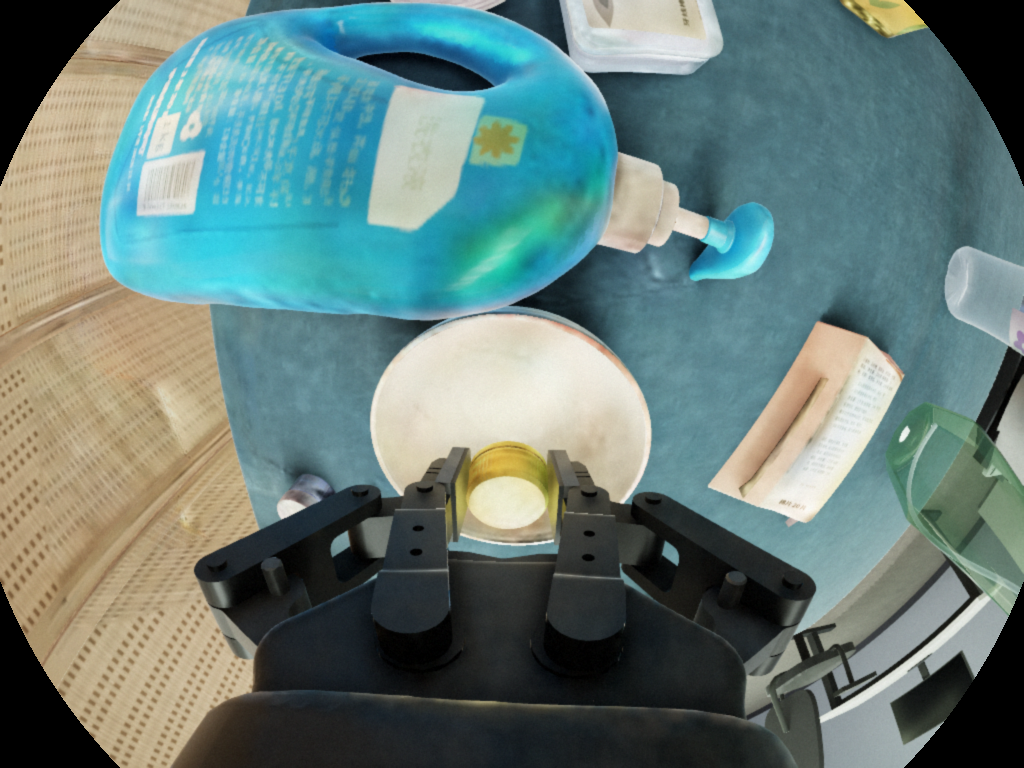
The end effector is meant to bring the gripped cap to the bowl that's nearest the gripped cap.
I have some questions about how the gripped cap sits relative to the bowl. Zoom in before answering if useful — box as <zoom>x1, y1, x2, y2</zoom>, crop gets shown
<zoom>200, 198, 770, 768</zoom>
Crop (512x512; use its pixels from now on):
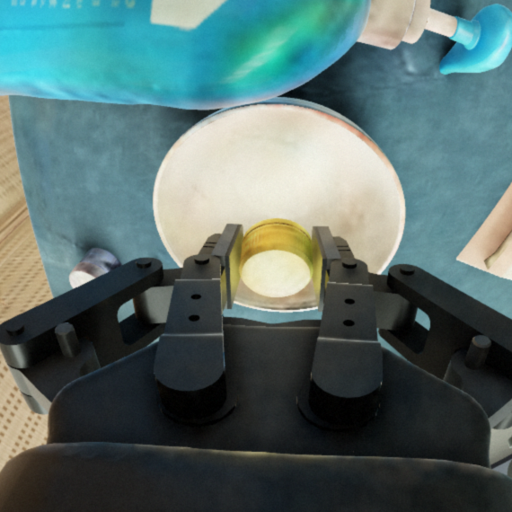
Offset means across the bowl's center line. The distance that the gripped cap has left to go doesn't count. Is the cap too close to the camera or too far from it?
Too far
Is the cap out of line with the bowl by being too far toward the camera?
No
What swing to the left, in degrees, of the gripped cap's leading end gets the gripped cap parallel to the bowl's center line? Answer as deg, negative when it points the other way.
-4
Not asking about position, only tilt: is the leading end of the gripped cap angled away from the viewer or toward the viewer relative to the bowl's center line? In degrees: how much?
0 degrees
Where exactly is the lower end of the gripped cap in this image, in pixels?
(277, 245)
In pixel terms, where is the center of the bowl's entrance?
(275, 231)
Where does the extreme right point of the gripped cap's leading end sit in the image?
(311, 248)
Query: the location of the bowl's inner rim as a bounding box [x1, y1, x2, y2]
[157, 109, 400, 310]
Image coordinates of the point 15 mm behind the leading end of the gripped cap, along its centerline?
(276, 268)
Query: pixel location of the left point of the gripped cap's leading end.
(242, 242)
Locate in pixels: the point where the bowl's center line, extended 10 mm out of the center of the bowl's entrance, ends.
(273, 245)
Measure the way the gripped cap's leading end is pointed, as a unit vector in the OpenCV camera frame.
[0.01, -0.46, 0.89]
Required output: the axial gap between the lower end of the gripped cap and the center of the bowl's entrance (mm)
1 mm
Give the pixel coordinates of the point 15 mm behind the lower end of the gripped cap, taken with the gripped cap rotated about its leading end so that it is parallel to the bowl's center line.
(274, 268)
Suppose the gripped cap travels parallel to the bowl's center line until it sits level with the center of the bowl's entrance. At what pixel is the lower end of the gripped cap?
(277, 244)
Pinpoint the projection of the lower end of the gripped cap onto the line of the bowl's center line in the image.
(275, 233)
